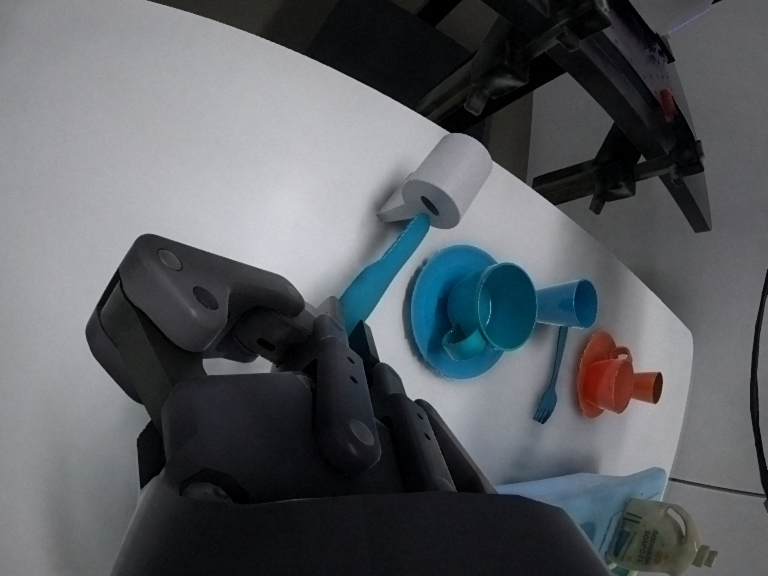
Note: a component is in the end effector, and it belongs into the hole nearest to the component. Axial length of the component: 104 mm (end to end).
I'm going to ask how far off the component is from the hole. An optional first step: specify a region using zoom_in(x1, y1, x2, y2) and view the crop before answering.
zoom_in(380, 190, 490, 300)
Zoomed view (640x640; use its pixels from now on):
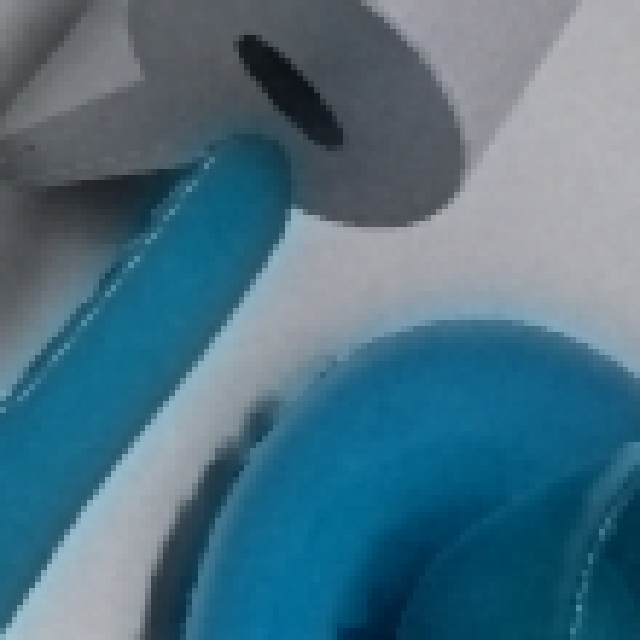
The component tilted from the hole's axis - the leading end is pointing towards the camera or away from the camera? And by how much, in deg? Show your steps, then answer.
If it were straight, the component would be seen about 57° from end-on
It's seen about 46° from end-on
Its back end leans 57 - 46 = 11° towards the camera, so its leading end points away from the camera
Answer: 11° away
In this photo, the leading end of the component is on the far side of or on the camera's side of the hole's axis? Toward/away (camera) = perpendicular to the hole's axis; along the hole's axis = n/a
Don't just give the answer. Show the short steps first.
Leading end at (277, 150), hole at (290, 92)
Gap along the axis ≈ 2.1 mm
Pushed straight in, it lands at (287, 136)
Its miss has a component of 37.1 px away from the camera
Scale that way ≈ 5.71 px/mm
Offset = 37.1 / 5.71 = 6.5 mm
Answer: far side
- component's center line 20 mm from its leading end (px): (180, 276)
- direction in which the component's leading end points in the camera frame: [0.51, -0.69, 0.50]
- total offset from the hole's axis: 6.9 mm
